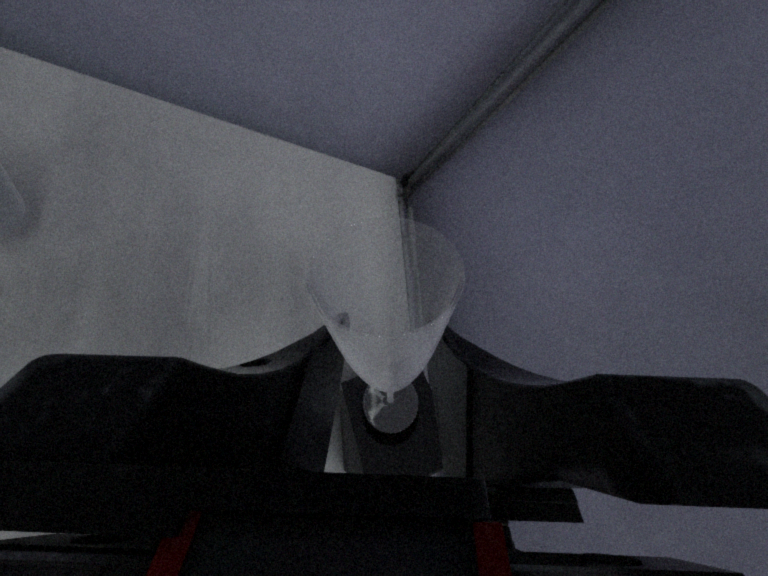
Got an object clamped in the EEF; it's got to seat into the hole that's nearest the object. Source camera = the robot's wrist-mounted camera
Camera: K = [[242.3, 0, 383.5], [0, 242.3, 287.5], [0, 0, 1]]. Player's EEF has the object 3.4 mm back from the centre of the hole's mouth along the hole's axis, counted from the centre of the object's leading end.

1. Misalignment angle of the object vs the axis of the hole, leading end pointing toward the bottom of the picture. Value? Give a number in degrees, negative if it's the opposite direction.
-3

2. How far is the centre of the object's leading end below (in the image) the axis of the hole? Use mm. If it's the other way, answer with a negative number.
-9.0

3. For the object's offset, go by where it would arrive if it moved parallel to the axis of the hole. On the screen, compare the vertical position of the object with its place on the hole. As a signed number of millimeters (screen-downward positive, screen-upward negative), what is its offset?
-9.0 mm

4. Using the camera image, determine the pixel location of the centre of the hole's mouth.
(390, 411)

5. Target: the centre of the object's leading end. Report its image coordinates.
(390, 401)

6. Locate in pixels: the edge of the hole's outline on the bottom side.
(390, 445)

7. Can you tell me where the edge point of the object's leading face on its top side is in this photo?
(390, 373)

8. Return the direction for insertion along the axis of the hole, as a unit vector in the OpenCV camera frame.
[0.03, 0.65, 0.76]

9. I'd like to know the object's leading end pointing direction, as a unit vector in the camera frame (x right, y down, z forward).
[0.03, 0.60, 0.80]

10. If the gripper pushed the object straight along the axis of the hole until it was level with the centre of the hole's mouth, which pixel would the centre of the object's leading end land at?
(390, 402)
